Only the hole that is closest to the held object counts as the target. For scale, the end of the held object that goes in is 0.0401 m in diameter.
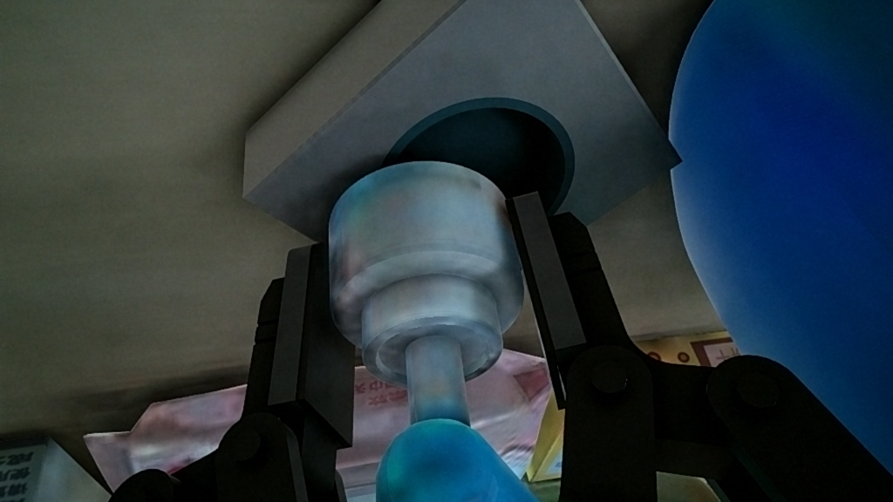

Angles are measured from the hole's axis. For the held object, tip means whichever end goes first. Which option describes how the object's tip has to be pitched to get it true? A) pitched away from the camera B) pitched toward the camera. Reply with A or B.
A
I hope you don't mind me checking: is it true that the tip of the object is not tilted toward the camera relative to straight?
No
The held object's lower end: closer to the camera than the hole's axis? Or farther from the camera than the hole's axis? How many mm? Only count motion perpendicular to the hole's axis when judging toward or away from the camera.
farther, 1.9 mm
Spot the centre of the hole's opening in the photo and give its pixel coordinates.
[476, 188]
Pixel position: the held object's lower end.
[421, 229]
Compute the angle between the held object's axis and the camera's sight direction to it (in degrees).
47°
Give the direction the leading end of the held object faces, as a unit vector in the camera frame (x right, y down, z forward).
[-0.09, -0.75, 0.65]
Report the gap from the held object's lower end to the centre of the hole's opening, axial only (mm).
5.0 mm
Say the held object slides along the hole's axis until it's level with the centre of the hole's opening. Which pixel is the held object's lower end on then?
[417, 214]
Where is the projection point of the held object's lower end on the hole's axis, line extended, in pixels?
[482, 203]
